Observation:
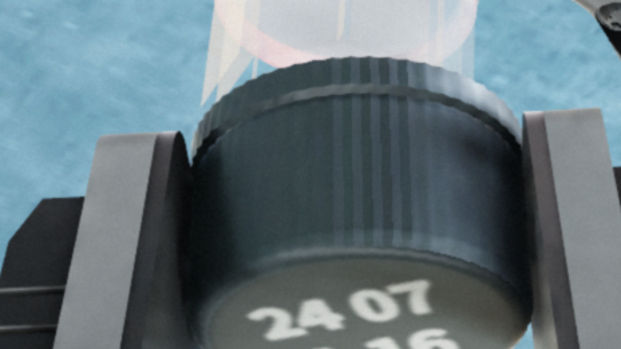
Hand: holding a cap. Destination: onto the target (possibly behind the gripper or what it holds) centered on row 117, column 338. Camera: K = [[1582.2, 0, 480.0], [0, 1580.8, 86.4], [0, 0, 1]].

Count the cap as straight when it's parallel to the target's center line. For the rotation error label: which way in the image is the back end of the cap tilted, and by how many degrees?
Right, 4°
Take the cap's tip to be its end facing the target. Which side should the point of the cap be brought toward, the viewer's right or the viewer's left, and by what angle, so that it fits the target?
The viewer's right, 4°
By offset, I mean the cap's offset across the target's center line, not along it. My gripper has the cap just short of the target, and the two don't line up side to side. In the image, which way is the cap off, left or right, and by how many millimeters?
Right, 2.2 mm
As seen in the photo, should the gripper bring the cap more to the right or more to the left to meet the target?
It should bring it more to the left.
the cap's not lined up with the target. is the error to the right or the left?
to the right
